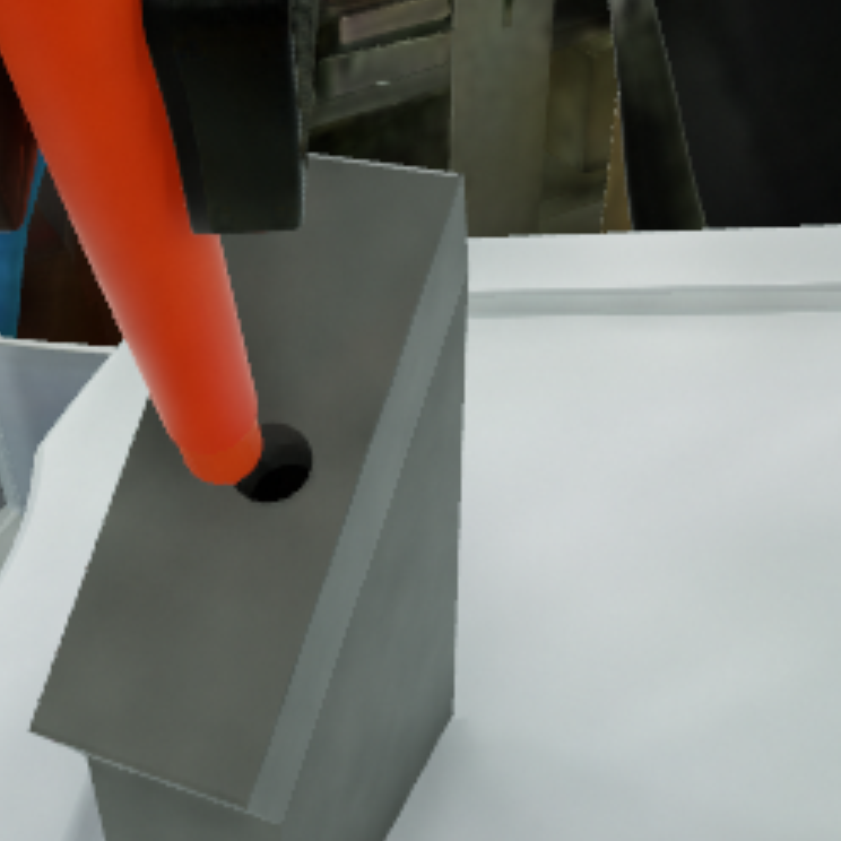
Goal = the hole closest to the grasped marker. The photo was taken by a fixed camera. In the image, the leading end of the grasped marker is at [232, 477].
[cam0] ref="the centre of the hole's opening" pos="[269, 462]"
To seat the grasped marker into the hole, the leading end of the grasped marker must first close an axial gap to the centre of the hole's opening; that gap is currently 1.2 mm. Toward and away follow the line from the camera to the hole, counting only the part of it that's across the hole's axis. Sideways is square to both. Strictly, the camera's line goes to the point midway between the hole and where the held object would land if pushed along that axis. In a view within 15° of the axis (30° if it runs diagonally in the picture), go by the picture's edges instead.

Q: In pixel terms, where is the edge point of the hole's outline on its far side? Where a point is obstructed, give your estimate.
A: [250, 428]

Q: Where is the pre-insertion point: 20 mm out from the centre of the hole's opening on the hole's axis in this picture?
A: [235, 394]

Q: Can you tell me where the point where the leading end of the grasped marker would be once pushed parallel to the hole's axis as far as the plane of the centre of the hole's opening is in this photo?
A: [234, 480]

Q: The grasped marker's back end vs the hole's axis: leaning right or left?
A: right

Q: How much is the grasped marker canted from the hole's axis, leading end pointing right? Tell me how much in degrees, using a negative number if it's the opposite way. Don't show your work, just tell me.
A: -4

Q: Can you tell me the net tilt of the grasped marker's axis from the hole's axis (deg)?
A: 4°
